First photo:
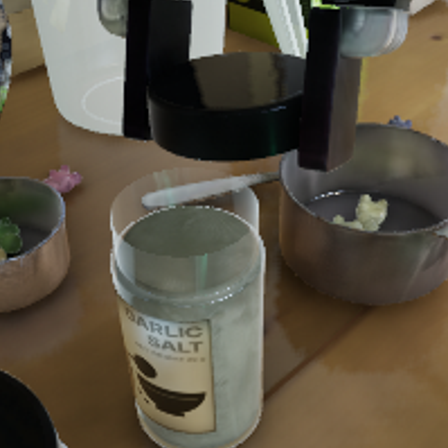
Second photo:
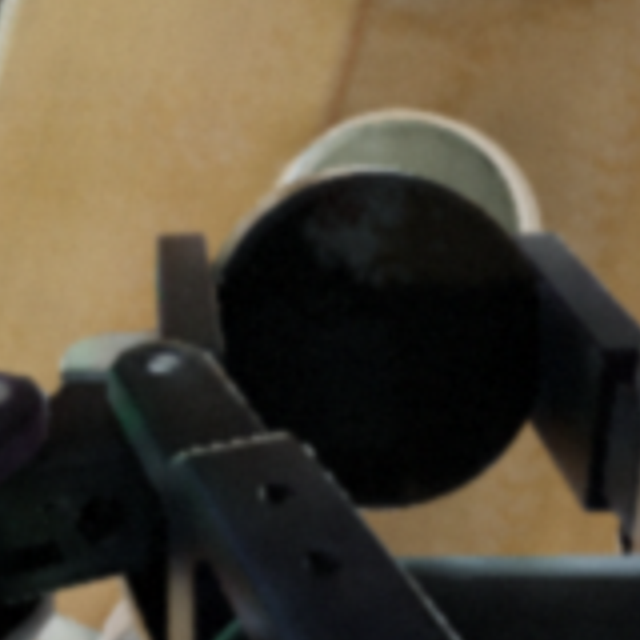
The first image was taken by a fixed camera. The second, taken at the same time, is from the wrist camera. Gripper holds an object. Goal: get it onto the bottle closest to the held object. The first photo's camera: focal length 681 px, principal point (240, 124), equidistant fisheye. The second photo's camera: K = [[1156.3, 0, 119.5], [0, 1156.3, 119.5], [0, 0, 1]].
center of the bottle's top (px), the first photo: (187, 245)
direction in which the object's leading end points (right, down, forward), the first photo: [0.08, 0.92, 0.39]
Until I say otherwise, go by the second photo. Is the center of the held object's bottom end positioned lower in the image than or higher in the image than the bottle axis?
lower
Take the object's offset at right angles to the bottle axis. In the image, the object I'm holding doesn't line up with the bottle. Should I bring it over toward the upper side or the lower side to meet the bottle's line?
upper
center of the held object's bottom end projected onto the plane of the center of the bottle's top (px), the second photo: (338, 301)
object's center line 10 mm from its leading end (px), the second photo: (374, 338)
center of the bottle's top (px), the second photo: (402, 235)
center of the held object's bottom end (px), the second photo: (358, 325)
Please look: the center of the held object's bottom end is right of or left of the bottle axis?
left
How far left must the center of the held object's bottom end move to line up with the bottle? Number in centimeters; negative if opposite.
-1.09
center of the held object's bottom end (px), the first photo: (239, 123)
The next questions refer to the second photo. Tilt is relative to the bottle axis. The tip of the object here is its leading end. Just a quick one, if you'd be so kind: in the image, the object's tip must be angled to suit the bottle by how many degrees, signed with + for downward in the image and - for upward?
+4°
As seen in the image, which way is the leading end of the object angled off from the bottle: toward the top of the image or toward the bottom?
top
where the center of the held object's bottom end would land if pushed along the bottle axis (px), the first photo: (240, 233)
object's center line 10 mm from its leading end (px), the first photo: (235, 86)
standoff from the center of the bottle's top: 3.60 cm
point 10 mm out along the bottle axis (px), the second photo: (410, 237)
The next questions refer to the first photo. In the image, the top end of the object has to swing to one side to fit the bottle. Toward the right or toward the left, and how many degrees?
Toward the right, 3°
